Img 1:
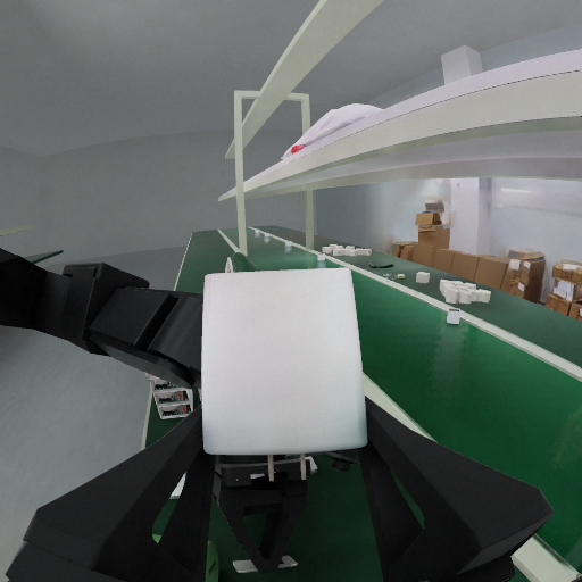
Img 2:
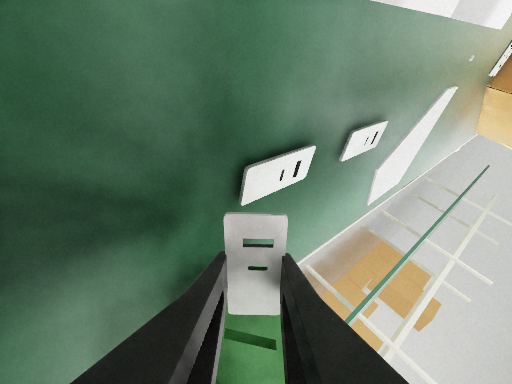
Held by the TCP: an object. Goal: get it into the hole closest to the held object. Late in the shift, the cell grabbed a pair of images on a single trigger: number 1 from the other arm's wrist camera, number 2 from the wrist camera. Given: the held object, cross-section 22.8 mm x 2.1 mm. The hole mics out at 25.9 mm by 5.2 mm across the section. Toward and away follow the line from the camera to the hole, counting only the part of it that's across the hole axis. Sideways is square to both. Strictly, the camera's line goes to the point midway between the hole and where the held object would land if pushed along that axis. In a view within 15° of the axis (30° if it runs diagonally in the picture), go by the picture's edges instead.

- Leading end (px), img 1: (234, 566)
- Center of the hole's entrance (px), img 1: (212, 567)
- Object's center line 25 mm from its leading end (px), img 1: (264, 564)
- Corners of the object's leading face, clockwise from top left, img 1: (232, 561), (237, 571), (237, 573), (232, 563)
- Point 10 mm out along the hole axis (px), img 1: (224, 568)
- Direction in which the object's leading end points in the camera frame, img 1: [-0.94, -0.13, -0.33]
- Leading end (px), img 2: (254, 312)
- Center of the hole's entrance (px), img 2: (250, 339)
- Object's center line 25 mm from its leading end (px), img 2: (255, 269)
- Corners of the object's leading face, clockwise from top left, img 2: (228, 310), (280, 311), (280, 315), (228, 314)
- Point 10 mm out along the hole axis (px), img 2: (258, 326)
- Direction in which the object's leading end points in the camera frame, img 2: [-0.01, 0.89, 0.46]
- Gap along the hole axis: 17.9 mm
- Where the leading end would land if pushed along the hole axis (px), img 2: (241, 336)
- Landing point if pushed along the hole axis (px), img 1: (213, 565)
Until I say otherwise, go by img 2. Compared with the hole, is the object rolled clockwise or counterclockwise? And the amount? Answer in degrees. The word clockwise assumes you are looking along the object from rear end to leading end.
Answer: 0°
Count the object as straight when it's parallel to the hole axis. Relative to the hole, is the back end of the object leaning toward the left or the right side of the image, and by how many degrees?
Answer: Toward the left side, 18 degrees
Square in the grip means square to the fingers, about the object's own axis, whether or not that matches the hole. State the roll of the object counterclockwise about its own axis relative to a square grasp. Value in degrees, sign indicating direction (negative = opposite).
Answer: +1
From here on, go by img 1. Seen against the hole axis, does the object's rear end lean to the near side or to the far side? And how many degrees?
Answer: 18° to the far side
